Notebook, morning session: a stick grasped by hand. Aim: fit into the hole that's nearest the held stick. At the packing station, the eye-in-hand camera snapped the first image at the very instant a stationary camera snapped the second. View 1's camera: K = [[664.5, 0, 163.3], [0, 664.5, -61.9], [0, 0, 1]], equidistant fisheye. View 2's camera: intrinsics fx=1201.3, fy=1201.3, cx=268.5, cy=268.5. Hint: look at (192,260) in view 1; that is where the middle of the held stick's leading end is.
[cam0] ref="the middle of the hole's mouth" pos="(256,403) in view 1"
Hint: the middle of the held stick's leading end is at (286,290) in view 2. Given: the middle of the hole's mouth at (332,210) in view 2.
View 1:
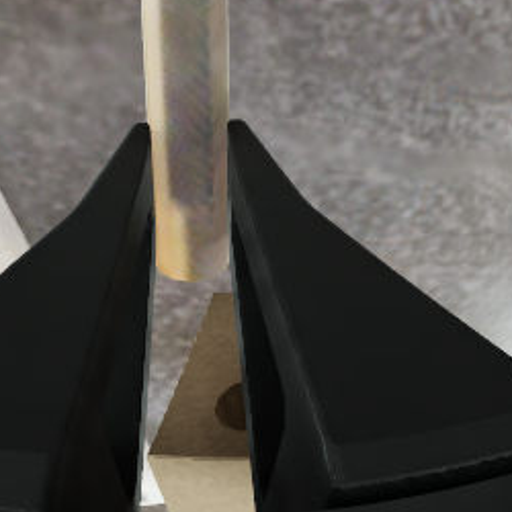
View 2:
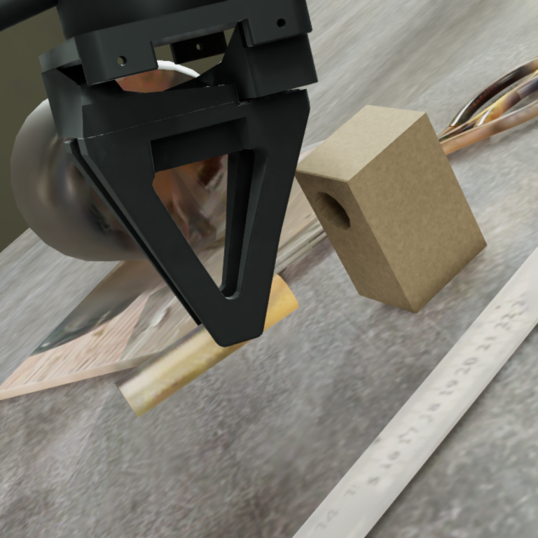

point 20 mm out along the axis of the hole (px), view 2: (290,247)
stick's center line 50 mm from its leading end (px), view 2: (158,378)
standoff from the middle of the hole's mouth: 32.3 mm
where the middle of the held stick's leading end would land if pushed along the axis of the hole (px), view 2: (353,229)
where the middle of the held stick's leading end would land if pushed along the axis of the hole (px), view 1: (226,383)

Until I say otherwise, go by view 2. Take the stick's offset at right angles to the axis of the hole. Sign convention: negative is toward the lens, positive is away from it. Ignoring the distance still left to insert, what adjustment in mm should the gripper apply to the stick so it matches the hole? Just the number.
3.0

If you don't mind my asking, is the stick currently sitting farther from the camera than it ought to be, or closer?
closer

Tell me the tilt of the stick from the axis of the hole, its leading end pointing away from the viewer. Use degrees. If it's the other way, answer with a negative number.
-9

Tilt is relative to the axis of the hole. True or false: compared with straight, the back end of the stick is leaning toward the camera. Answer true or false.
false

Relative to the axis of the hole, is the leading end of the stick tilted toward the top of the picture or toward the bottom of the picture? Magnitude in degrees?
down, 7 deg

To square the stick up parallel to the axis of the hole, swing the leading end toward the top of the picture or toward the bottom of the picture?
up

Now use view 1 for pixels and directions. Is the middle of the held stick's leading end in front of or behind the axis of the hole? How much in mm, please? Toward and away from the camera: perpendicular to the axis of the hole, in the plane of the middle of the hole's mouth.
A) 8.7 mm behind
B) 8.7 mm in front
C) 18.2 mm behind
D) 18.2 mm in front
A

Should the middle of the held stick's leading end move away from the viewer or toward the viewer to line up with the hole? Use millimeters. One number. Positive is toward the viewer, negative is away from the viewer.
8.7
